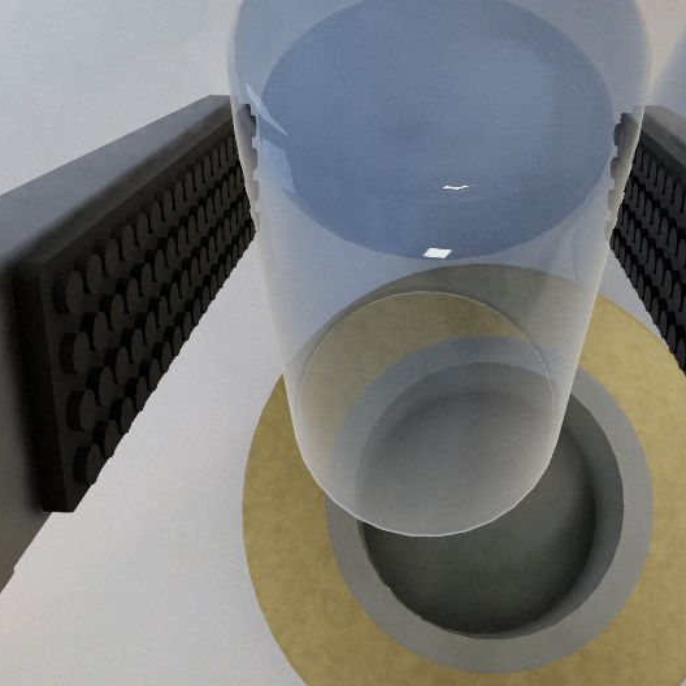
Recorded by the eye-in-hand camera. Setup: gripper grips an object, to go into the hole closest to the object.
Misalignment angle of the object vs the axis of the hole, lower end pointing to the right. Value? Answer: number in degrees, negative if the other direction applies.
0

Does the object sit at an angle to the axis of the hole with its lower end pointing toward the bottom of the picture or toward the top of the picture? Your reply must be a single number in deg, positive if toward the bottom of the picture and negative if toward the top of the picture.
+11

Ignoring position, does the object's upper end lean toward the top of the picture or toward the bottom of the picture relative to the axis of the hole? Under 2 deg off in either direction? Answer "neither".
up

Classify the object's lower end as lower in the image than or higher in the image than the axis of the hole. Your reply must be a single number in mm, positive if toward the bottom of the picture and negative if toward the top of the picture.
-19.7

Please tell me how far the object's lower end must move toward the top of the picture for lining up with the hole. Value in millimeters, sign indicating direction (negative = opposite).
-19.7

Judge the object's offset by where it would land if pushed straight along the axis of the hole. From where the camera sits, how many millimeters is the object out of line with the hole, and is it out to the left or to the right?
15.0 mm, to the left

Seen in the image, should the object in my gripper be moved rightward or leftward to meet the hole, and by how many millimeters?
Rightward, 15.0 mm
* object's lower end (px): [426, 404]
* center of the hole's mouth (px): [489, 493]
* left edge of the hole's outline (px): [354, 493]
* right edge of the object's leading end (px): [558, 404]
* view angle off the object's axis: 22 deg
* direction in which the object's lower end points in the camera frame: [0.00, 0.52, 0.85]

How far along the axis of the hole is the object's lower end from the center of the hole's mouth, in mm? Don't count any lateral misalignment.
Hard to tell when looking along the axis: roughly 0 to 15 mm. A look from the side would settle it.
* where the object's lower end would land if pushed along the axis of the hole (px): [425, 411]
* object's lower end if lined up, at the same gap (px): [492, 489]
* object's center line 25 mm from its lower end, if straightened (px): [428, 380]
